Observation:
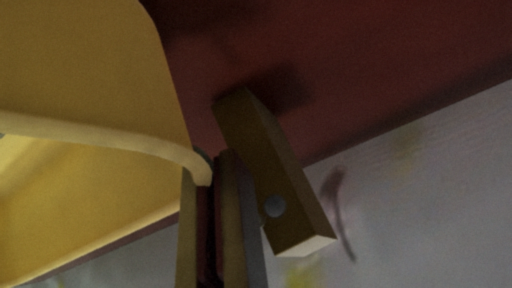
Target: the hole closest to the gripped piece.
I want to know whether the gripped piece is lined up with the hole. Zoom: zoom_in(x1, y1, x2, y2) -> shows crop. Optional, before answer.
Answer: zoom_in(230, 160, 330, 260)
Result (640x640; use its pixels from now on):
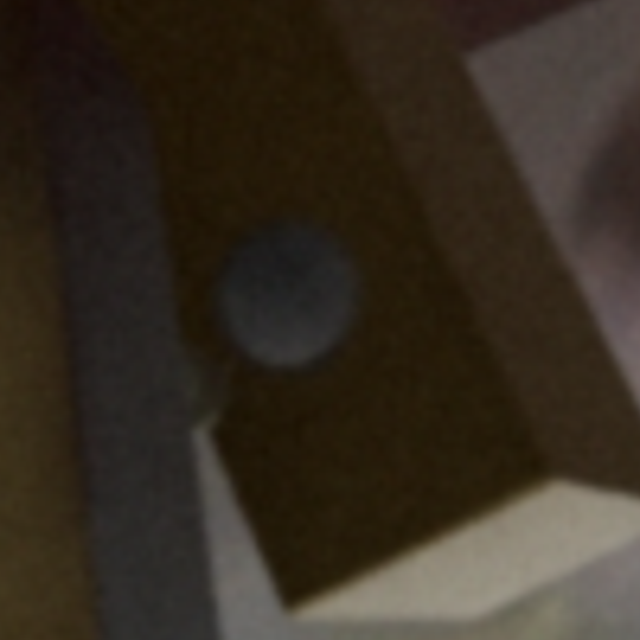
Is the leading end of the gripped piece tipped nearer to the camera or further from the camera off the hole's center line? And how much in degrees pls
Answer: Can't tell exactly from this view: probably between 12.0° nearer and 41.0° further. A closer look or another angle would help.
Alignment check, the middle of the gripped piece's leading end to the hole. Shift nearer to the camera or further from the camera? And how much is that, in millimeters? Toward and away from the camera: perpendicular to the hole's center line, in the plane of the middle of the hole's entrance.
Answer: 0 mm
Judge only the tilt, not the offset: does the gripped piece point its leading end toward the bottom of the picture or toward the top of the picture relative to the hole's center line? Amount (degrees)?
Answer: Unclear from this view: somewhere between 18.0° up and 36.0° down. A closer look or another angle would help.
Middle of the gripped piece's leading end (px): x=187, y=393
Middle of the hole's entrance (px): x=287, y=297
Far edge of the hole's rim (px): x=226, y=280
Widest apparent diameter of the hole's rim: 136 px
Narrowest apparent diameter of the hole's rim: 125 px
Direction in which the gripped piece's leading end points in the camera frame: [0.34, 0.53, 0.77]
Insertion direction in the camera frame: [0.36, 0.25, 0.90]
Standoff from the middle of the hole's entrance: 13 mm
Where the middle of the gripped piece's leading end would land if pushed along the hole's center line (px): x=250, y=408
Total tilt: 17.8°
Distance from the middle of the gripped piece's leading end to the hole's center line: 8 mm
